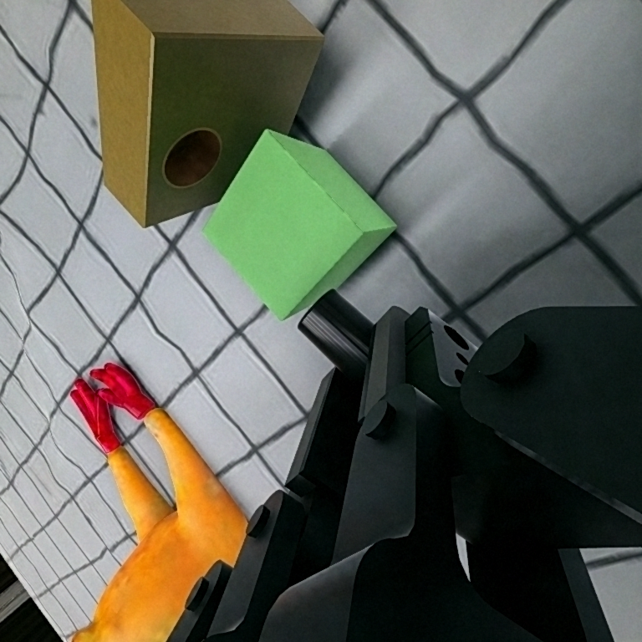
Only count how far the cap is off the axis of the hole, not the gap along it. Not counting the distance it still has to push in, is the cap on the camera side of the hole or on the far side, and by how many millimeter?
On the far side, 1.2 mm.
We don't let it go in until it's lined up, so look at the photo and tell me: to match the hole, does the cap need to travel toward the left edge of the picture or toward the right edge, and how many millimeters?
Toward the right edge, 3.2 mm
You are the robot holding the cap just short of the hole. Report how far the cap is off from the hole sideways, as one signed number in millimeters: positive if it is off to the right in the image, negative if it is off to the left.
-3.2 mm
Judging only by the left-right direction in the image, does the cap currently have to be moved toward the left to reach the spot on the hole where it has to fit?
No
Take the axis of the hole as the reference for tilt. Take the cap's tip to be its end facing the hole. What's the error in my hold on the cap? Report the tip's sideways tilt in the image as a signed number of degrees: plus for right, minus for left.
-4°
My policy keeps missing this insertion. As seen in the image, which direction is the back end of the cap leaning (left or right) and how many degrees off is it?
Right, 4 degrees
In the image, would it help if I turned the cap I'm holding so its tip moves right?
Yes
